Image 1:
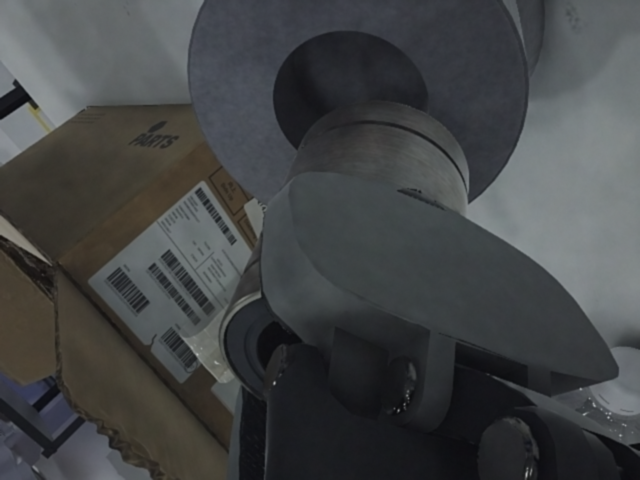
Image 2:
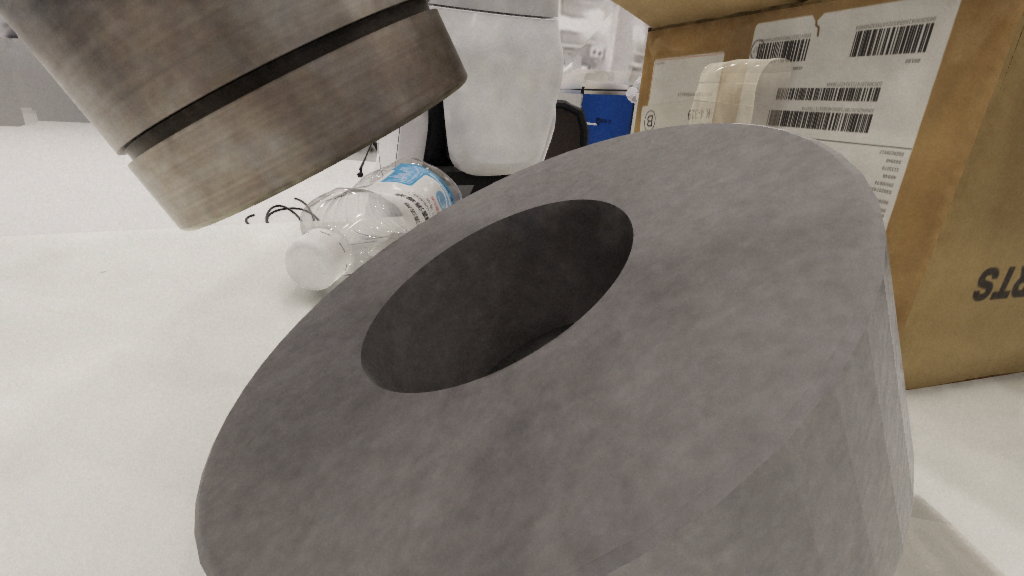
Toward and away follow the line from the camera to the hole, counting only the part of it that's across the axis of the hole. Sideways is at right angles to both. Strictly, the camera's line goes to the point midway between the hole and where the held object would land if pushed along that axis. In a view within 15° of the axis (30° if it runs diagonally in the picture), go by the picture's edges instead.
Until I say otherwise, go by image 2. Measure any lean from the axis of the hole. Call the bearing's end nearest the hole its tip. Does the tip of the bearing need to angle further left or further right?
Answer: Further right

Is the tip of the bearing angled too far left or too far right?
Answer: Too far left

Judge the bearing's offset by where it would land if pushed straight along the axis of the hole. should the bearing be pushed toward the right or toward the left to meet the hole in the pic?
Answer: toward the right

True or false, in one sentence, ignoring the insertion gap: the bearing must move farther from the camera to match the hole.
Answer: False, it must not move farther from the camera.

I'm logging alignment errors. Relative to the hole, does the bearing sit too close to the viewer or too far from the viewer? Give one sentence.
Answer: It sits too far from the viewer.
